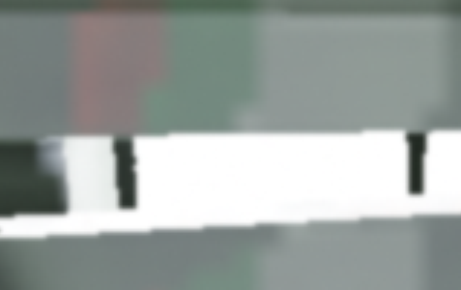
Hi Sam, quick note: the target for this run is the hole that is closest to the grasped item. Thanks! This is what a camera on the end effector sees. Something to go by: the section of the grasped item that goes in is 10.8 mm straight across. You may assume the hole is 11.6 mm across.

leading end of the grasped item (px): (265, 136)
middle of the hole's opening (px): (311, 135)
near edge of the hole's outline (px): (310, 113)
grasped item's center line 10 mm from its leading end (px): (267, 178)
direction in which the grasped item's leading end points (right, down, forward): [-0.07, -0.90, 0.42]
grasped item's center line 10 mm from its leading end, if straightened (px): (266, 173)
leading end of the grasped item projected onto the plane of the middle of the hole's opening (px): (264, 122)
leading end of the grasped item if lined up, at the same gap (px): (312, 149)
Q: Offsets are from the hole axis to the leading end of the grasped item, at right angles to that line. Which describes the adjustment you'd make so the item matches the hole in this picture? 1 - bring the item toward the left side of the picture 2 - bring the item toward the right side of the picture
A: 2
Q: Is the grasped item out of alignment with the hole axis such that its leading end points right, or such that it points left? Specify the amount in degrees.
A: 0 degrees
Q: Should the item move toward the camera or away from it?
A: away
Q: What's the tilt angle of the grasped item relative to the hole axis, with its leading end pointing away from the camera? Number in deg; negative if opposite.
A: -9
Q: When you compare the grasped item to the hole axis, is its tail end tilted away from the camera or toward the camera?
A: away
